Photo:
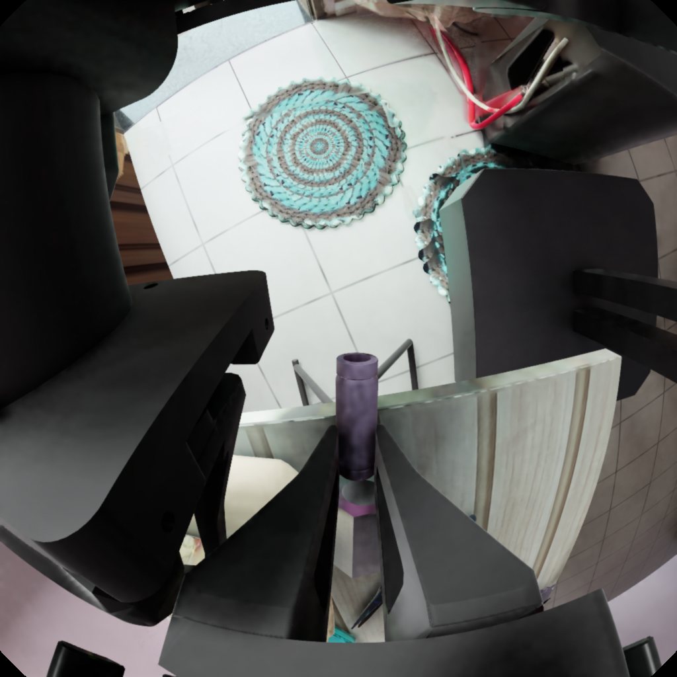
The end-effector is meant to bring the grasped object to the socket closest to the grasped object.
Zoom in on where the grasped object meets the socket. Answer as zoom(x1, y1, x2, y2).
zoom(270, 330, 490, 550)
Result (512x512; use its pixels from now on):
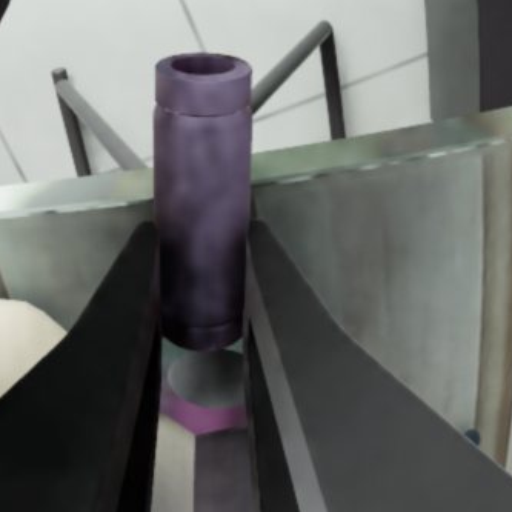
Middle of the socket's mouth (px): (215, 376)
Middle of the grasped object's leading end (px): (202, 327)
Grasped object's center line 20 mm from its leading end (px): (203, 221)
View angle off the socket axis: 47°
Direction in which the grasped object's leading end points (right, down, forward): [0.02, 0.97, 0.25]
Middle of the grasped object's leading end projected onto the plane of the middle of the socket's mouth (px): (201, 355)
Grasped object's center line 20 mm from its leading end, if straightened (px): (203, 221)
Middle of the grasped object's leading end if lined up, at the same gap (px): (216, 347)
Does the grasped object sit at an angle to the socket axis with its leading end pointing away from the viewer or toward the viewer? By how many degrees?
1° toward
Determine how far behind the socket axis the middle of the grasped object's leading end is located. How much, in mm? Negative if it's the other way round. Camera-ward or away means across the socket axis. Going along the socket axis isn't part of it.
4.9
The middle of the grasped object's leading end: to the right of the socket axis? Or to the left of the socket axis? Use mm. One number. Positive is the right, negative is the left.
-2.3
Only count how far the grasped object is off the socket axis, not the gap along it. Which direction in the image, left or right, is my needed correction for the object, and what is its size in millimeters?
Right, 2.3 mm
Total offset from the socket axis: 5.5 mm
